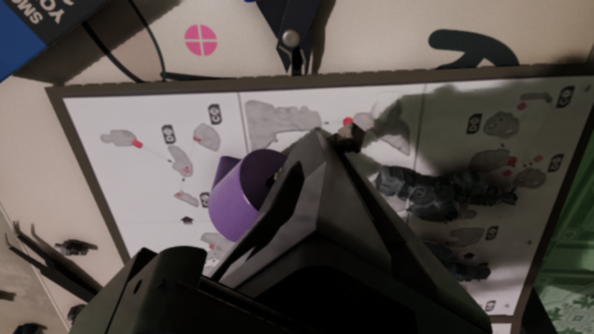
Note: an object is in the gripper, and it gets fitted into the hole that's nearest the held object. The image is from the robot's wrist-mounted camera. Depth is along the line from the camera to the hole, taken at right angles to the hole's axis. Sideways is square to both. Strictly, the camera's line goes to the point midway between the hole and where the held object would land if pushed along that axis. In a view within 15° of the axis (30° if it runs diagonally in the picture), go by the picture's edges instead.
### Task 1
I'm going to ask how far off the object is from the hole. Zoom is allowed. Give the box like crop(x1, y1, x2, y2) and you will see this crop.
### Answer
crop(230, 120, 330, 220)
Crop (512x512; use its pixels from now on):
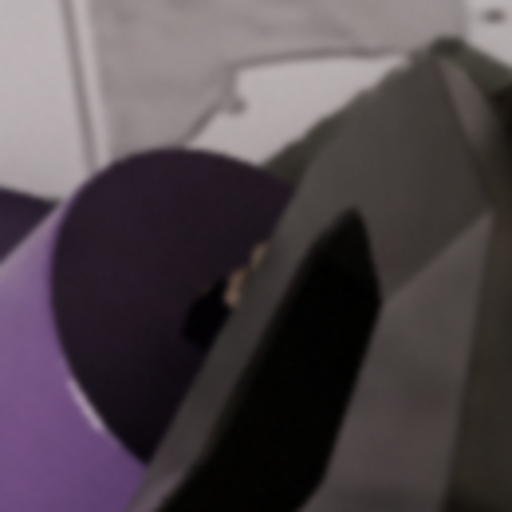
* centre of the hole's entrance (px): [229, 323]
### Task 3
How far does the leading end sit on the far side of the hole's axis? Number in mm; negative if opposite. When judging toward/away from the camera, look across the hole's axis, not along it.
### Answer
3.0
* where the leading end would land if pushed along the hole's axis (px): [250, 303]
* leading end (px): [264, 291]
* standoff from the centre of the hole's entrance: 2.3 mm
